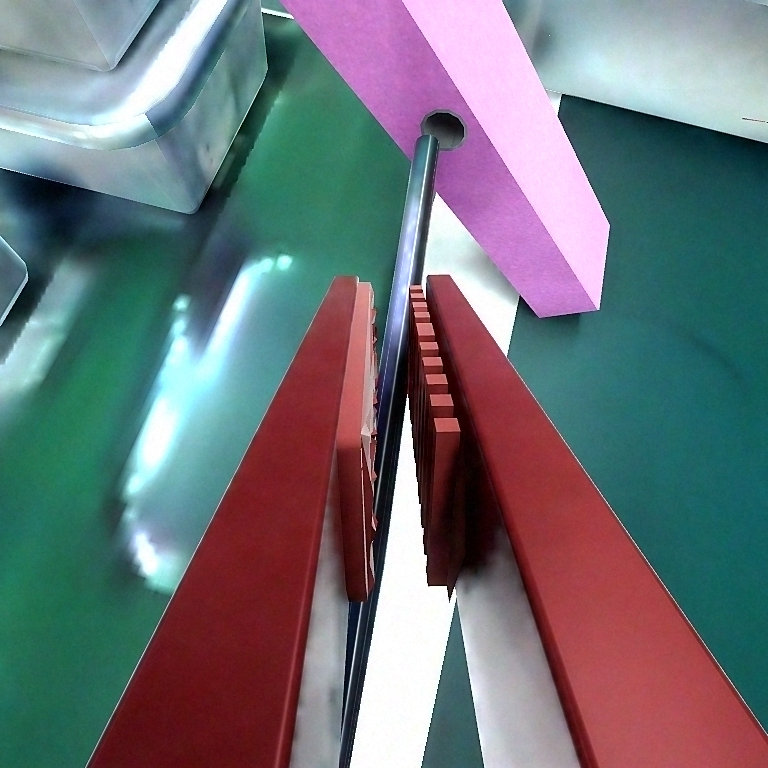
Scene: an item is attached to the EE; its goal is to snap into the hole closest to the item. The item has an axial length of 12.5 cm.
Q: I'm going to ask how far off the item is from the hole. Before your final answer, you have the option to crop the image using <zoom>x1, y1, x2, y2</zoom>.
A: <zoom>360, 90, 520, 250</zoom>
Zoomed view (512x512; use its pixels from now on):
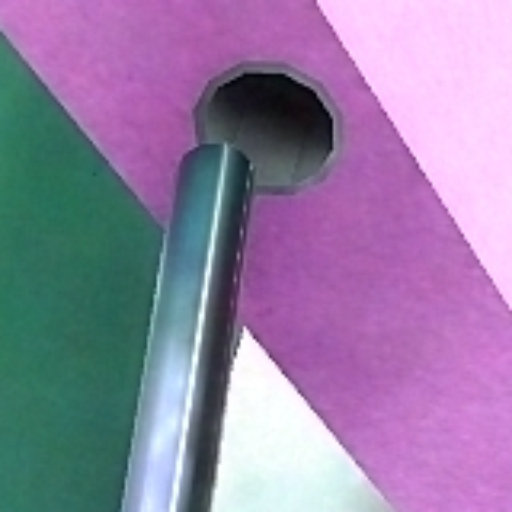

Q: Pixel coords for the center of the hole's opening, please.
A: [268, 131]

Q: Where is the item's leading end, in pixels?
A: [217, 164]

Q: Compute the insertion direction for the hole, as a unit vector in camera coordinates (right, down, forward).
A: [0.26, -0.92, 0.31]

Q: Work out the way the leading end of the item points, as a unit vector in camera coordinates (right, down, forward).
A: [0.14, -0.93, 0.33]

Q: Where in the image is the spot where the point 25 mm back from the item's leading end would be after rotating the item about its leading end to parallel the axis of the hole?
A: [129, 456]

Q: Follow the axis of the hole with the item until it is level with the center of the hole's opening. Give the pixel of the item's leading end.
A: [224, 141]

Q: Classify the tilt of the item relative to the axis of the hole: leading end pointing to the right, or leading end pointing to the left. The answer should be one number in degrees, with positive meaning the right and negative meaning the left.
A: -7

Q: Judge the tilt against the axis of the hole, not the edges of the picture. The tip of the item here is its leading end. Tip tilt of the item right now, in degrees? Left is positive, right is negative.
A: +7°

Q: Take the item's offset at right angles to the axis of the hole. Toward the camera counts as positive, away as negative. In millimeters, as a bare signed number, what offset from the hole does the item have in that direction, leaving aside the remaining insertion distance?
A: -2

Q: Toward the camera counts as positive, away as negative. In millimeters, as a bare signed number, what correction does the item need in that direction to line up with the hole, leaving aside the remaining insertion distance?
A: 2

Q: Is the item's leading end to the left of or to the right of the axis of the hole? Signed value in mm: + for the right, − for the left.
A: -3

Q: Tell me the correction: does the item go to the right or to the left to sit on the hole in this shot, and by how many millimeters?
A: To the right, 3 millimeters
